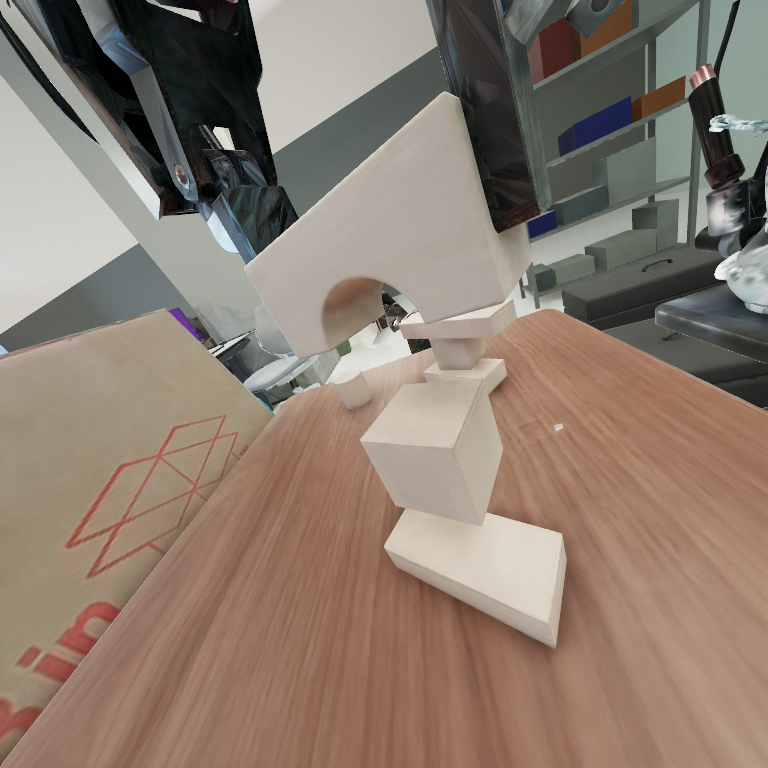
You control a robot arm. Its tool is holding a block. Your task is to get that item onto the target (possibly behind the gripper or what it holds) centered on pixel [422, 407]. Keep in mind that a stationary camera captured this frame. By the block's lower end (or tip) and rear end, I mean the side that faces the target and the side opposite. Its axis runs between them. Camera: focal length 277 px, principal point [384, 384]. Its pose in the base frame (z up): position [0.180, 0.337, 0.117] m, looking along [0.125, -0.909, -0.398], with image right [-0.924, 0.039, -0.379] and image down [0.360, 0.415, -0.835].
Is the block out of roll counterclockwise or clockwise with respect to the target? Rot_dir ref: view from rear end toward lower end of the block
Clockwise
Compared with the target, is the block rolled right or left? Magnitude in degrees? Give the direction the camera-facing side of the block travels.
Left, 2°
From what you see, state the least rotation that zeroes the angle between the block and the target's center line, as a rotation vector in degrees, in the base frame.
[-3, -2, 0]
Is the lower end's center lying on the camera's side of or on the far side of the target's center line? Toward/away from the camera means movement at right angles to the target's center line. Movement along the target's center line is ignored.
Far side
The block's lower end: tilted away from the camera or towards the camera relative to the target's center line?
Towards
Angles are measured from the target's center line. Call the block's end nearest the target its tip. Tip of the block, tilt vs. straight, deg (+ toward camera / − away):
3°
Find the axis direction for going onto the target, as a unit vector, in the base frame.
[0.00, 0.00, -1.00]
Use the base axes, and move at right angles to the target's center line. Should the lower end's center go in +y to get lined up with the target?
Yes
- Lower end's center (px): [399, 318]
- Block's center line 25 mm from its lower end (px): [358, 220]
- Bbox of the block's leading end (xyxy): [297, 262, 533, 361]
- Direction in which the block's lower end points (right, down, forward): [0.41, 0.84, 0.35]
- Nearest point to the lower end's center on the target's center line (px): [389, 326]
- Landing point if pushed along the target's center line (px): [430, 397]
